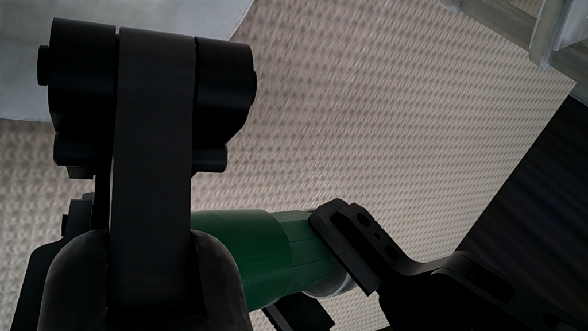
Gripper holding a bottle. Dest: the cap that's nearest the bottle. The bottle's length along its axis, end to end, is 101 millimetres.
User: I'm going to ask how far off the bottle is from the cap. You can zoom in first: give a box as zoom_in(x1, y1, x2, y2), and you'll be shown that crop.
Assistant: zoom_in(200, 121, 410, 331)
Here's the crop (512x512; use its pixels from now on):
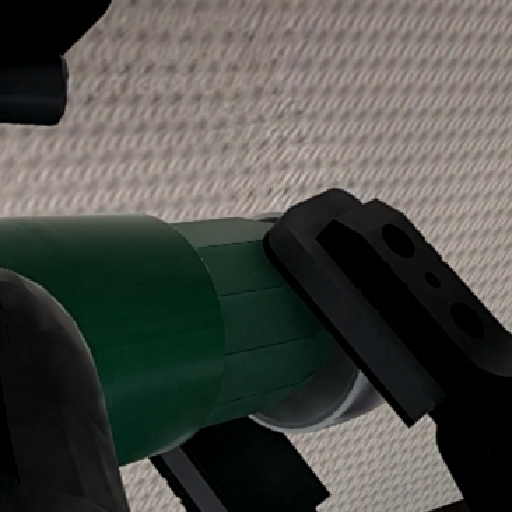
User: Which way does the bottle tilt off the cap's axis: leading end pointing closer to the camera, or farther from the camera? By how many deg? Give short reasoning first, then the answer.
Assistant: If it were straight, the bottle would be seen about 41° from end-on
It's seen about 41° from end-on
Its rear end leans 41 - 41 = 0°
Answer: 0 degrees
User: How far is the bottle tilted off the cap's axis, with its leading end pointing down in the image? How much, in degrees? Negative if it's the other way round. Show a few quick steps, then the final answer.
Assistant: Leading end at [270, 307]
30 mm back along its center line: [145, 330]
If it were straight, that would be at [145, 331]
The difference has a component of 1.0 px up in the image
At about 6.48 px/mm, that's 1.0 / 6.48 = 0.2 mm
Its rear end leans asin(0.2 / 30) = 0° that way
Answer: 0
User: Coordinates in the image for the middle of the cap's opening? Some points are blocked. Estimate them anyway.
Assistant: [279, 322]
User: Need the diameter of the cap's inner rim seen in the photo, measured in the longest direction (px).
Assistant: 199
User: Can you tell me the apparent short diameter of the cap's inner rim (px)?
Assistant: 146
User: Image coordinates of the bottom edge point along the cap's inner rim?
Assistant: [299, 422]
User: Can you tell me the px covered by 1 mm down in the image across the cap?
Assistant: 5.8
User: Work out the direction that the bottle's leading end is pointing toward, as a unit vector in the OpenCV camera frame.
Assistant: [0.67, 0.00, 0.74]
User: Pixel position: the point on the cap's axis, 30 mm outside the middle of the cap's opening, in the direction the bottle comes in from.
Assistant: [156, 347]
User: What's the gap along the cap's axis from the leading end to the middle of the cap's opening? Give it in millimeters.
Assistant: 1.7 mm
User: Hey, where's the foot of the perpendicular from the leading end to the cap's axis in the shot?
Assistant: [273, 324]
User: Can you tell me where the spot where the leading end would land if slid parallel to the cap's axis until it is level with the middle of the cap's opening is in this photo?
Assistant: [276, 306]
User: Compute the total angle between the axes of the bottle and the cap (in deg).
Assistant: 0
